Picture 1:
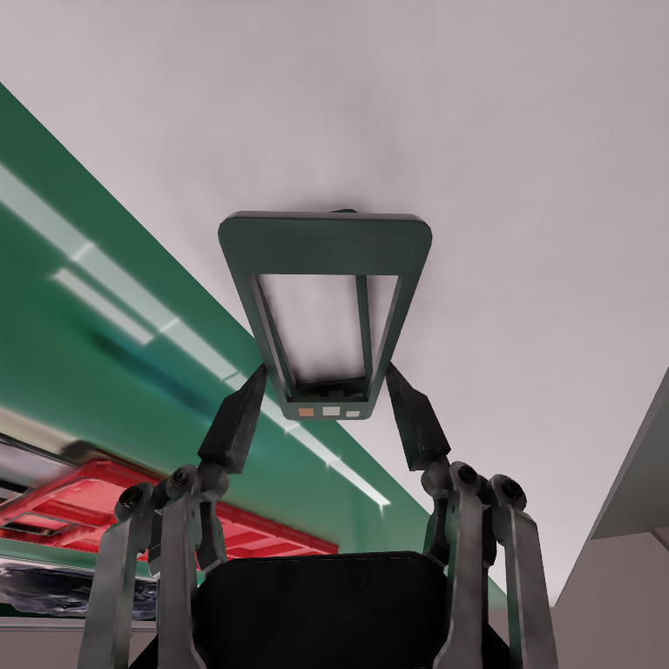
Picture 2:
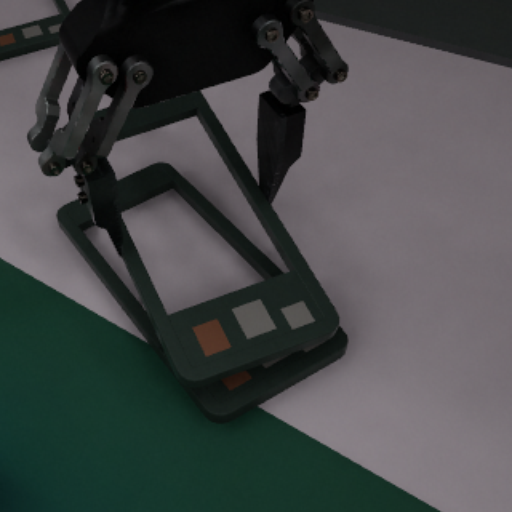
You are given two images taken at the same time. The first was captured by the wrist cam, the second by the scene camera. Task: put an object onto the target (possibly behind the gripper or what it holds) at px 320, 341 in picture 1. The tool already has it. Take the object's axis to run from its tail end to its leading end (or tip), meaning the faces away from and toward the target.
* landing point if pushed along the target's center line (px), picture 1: (327, 335)
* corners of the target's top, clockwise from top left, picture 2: (50, 209), (164, 156), (358, 340), (215, 421)
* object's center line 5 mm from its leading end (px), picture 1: (327, 363)

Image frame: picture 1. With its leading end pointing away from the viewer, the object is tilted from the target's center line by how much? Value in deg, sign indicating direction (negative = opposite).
-12

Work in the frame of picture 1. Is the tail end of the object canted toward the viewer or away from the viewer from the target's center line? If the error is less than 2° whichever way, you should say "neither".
away

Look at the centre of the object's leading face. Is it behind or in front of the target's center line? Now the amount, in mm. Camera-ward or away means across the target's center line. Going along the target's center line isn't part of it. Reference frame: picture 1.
in front, 6 mm

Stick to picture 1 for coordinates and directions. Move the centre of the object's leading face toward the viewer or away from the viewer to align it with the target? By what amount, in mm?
away, 6 mm
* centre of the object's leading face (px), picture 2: (189, 220)
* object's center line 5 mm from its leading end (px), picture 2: (189, 214)
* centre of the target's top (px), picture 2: (185, 267)
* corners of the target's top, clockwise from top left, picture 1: (221, 230), (362, 204), (375, 404), (297, 413)
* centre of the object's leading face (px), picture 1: (327, 357)

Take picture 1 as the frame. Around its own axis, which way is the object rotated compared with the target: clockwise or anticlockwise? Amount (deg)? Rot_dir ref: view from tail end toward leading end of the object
clockwise, 10°

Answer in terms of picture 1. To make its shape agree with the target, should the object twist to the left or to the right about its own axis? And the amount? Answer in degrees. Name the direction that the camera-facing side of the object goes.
left, 10°
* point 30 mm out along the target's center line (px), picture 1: (318, 369)
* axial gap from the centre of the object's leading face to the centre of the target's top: 25 mm
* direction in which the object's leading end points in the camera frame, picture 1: [-0.01, -0.71, 0.70]
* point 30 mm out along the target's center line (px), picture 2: (182, 225)
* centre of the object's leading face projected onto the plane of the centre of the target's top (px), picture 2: (191, 255)

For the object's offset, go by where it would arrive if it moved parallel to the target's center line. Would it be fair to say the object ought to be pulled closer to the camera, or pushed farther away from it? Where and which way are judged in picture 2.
pulled

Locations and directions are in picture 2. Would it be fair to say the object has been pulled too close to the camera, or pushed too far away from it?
pushed
